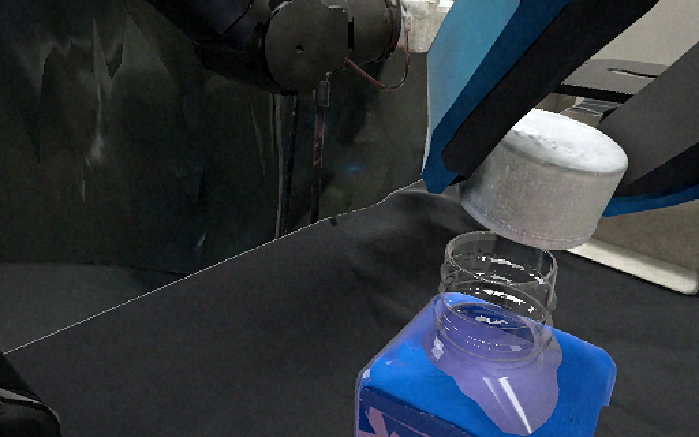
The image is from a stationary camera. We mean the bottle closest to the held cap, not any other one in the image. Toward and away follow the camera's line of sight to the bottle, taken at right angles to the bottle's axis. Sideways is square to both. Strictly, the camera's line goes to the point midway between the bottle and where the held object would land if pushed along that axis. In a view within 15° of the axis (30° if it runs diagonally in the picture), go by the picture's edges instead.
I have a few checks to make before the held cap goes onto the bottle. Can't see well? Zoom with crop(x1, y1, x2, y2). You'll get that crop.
crop(380, 20, 660, 300)
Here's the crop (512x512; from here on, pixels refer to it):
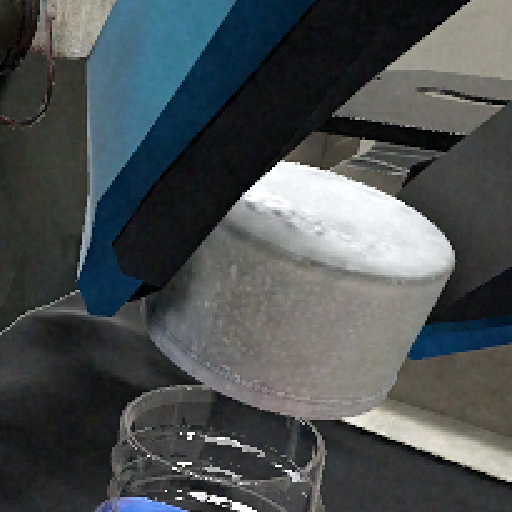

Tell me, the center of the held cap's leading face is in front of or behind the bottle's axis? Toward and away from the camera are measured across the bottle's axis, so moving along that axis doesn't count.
Behind

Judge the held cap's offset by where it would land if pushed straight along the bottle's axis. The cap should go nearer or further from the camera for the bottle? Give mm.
Nearer, 2 mm.

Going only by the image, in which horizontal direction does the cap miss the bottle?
Rightward

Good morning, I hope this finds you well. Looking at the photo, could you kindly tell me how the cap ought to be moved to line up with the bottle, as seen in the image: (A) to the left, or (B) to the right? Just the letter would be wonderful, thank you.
A

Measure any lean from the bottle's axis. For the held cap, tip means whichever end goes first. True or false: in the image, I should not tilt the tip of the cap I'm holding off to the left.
True

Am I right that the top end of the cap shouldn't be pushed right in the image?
Yes

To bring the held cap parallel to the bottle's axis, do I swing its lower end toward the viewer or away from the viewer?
Toward

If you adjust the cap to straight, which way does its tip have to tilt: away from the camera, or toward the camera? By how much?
Toward the camera, 5 degrees

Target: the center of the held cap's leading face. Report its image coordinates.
(261, 339)

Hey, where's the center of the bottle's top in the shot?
(220, 427)

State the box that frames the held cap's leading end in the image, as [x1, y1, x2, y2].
[140, 274, 388, 420]

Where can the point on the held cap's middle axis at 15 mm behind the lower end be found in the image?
(298, 260)

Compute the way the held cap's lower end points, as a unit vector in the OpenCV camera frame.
[-0.15, 0.80, 0.59]

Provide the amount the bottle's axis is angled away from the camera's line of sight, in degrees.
60 degrees

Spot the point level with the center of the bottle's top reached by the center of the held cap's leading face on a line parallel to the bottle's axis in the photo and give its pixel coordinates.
(243, 426)
